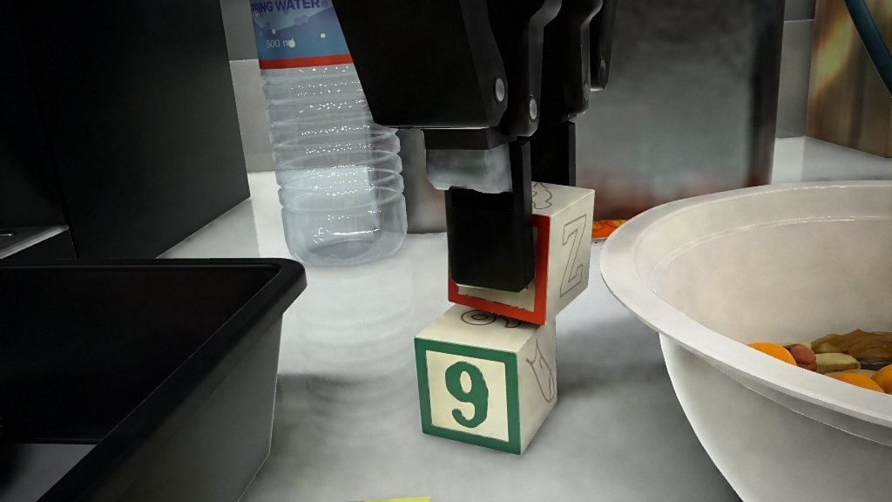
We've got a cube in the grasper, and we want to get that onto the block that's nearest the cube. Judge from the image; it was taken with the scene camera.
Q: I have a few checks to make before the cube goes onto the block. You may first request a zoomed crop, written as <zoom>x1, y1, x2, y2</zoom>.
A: <zoom>290, 122, 670, 502</zoom>
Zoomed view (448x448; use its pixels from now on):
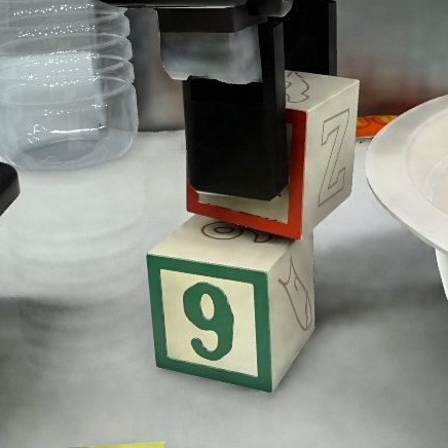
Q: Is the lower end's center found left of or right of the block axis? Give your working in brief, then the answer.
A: Lower end at [270, 203], block at [231, 235]
Gap along the axis ≈ 4.3 mm
Pushed straight on, it lands at [271, 220]
Its miss has a component of 40.2 px right
Scale that way ≈ 4.2 px/mm
Offset = 40.2 / 4.2 = 9.6 mm
Final answer: right
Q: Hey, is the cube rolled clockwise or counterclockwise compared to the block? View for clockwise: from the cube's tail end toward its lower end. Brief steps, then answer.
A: Across its lower end, its midline runs from [217, 191] to [328, 216]
Matched to the block, that would run from [215, 192] to [330, 214]
So it's rolled about 5° clockwise
Final answer: clockwise
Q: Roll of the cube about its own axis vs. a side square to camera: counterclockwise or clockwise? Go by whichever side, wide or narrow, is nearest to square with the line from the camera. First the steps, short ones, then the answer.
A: Across its lower end, its midline runs from [217, 191] to [328, 216]
Square to the camera, that would run from [209, 200] to [332, 206]
So it's rolled about 26° clockwise
Final answer: clockwise
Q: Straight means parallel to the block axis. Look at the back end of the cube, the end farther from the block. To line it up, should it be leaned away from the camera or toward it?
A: Away
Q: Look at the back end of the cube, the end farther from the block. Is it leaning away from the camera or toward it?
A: Toward it
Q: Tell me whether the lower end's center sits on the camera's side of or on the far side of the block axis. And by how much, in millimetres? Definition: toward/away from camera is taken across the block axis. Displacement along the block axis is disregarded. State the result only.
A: 8.7 mm to the far side
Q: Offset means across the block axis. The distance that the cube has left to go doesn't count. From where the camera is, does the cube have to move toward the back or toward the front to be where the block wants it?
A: front
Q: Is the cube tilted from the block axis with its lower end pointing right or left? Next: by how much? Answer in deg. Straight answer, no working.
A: 4 degrees left
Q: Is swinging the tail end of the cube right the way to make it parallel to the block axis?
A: no
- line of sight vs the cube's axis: 67 degrees
